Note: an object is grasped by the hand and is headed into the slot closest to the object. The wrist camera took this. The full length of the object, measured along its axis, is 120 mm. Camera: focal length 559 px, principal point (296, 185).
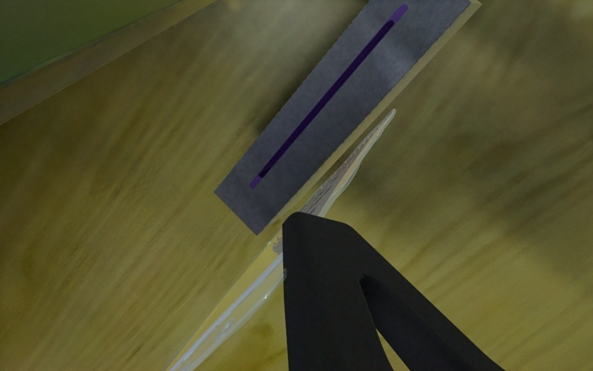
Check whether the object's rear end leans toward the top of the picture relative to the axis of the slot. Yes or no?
No

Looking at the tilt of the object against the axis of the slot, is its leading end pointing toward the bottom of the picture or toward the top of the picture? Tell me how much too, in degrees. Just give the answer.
Up, 4°

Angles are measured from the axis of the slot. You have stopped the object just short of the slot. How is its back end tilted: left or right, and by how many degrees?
Right, 4°

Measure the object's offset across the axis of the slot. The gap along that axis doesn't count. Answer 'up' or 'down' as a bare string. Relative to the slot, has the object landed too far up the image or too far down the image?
down

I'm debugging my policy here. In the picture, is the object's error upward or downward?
Downward
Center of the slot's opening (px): (320, 105)
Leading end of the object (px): (326, 182)
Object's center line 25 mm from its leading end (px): (306, 208)
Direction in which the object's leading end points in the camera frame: [0.31, -0.34, 0.89]
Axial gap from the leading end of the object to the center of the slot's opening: 5 mm
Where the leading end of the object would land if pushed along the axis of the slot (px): (330, 178)
